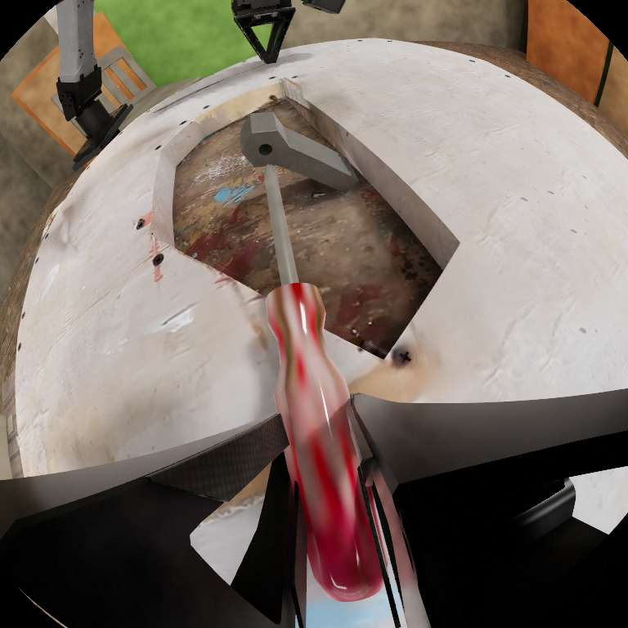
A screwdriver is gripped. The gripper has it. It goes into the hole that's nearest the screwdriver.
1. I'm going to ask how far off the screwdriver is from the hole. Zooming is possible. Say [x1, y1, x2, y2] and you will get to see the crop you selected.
[220, 120, 320, 220]
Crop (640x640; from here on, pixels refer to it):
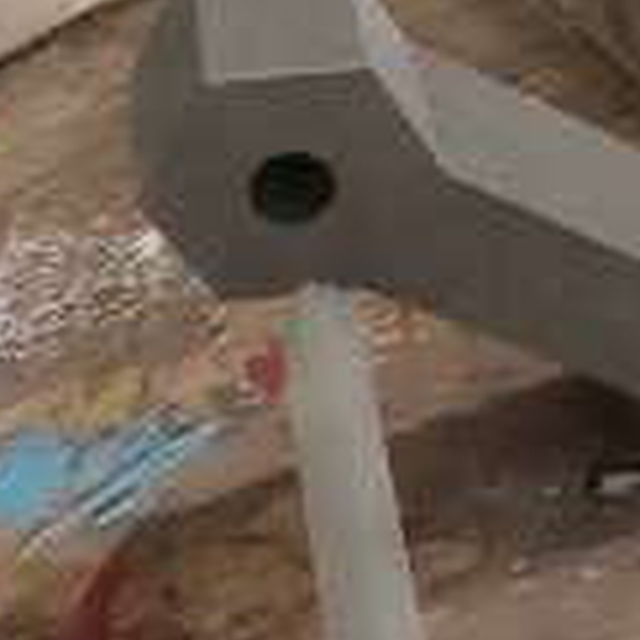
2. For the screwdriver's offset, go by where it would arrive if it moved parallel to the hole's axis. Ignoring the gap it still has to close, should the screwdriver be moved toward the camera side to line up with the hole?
No
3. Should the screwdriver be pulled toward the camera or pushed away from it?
pushed
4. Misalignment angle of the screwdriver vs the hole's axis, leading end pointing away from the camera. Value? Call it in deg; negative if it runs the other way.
-1
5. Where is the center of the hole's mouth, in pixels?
(291, 189)
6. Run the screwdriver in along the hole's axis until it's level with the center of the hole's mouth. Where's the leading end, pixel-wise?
(291, 163)
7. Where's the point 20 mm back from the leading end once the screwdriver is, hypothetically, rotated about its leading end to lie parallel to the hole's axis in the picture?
(341, 447)
